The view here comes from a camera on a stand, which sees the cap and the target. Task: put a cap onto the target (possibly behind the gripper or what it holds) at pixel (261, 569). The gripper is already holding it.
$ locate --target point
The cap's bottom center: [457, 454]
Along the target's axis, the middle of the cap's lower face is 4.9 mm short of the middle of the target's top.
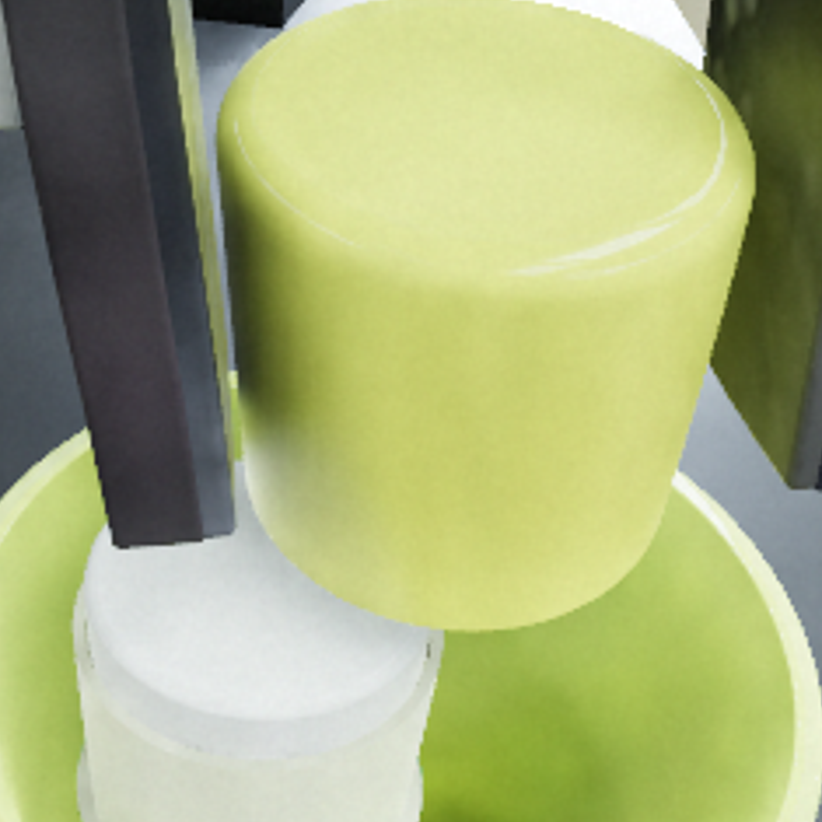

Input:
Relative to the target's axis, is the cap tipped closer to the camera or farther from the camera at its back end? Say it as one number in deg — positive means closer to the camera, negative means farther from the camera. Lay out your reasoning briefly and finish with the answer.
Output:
If it were straight, the cap would be seen about 51° from end-on
It's seen about 42° from end-on
Its back end leans 51 - 42 = 9° closer to the camera, so its bottom points farther from the camera
So: +9

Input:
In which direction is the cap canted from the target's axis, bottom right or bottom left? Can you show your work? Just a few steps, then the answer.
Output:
Bottom at [457, 454]
20 mm back along its center line: [478, 233]
If it were straight, that would be at [502, 210]
The difference has a component of 23.5 px left
At about 16.38 px/mm, that's 23.5 / 16.38 = 1.4 mm
Its back end leans asin(1.4 / 20) = 4° that way, so its bottom points right
So: Right

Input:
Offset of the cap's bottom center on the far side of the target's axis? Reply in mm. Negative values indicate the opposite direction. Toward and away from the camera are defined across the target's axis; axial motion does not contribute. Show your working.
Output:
Bottom at [457, 454], target at [261, 569]
Gap along the axis ≈ 4.9 mm
Pushed straight on, it lands at [447, 504]
Its miss has a component of 89.6 px farther from the camera
Scale that way ≈ 9.64 px/mm
Offset = 89.6 / 9.64 = 9.3 mm
So: +9.3

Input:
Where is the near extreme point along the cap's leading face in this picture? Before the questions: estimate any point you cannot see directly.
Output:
[447, 632]

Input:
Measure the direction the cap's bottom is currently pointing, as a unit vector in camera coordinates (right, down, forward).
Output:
[0.05, 0.58, 0.82]
